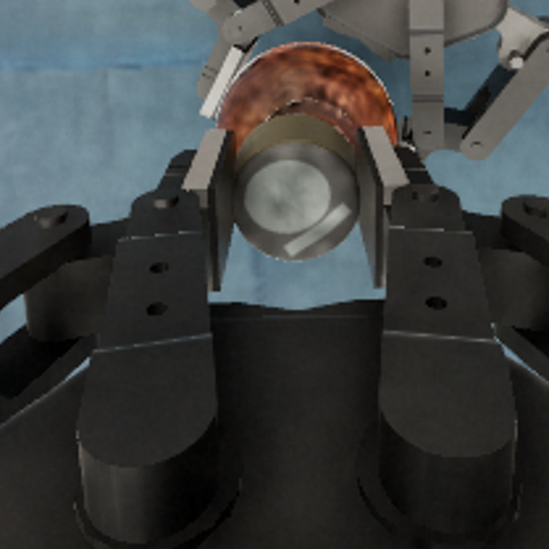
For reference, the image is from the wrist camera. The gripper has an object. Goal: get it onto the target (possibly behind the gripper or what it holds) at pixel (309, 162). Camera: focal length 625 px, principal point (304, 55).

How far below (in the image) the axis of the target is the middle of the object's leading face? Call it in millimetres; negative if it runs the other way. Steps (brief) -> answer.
Leading end at (295, 172), target at (309, 162)
Gap along the axis ≈ 15.3 mm
Pushed straight on, it lands at (295, 161)
Its miss has a component of 1.0 px toward the top of the picture
Scale that way ≈ 3.63 px/mm
Offset = 1.0 / 3.63 = 0.3 mm
=> -0.3
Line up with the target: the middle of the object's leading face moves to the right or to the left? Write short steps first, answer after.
Leading end at (295, 172), target at (309, 162)
Gap along the axis ≈ 15.3 mm
Pushed straight on, it lands at (295, 161)
Its miss has a component of 14.1 px to the left
Scale that way ≈ 3.64 px/mm
Offset = 14.1 / 3.64 = 3.9 mm
=> right
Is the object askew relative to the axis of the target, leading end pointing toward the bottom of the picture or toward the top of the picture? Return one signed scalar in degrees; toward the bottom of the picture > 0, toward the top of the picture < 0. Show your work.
Leading end at (295, 172)
10 mm back along its center line: (295, 189)
If it were straight, that would be at (295, 181)
The difference has a component of 8.3 px toward the bottom of the picture
At about 4.26 px/mm, that's 8.3 / 4.26 = 1.9 mm
Its rear end leans asin(1.9 / 10) = 11° that way, so its leading end points toward the top of the picture
=> -11
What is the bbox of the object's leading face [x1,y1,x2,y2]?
[233, 113, 356, 229]
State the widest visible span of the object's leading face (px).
123 px
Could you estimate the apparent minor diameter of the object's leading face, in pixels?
115 px
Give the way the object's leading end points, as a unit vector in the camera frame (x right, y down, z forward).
[-0.03, -0.20, 0.98]
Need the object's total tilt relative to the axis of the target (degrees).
11°
